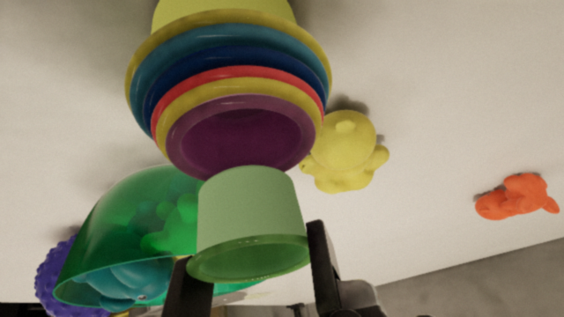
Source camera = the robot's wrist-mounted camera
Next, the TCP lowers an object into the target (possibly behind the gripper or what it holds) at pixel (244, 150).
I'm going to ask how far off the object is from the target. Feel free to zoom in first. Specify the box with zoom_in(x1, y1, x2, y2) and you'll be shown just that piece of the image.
zoom_in(110, 60, 330, 280)
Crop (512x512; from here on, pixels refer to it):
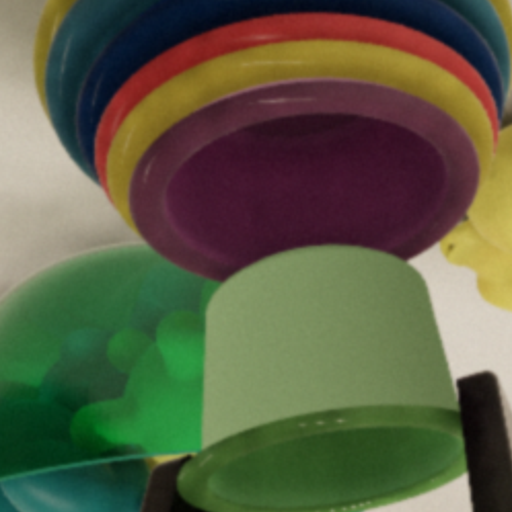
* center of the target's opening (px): x=312, y=211
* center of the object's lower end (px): x=318, y=298
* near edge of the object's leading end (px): x=310, y=240
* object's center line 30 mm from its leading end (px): x=335, y=441
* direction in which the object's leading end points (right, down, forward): [-0.16, -0.81, 0.56]
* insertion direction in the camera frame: [-0.17, -0.84, 0.51]
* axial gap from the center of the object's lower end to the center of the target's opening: 1.6 mm
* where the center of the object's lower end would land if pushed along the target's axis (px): x=317, y=292

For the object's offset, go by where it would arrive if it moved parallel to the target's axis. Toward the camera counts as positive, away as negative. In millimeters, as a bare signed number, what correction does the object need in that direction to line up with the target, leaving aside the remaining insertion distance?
30.1

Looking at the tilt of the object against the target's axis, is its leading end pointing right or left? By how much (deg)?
0°

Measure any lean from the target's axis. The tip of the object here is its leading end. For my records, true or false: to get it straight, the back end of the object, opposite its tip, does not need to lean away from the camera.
False

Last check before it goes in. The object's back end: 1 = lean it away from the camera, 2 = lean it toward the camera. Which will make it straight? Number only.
1
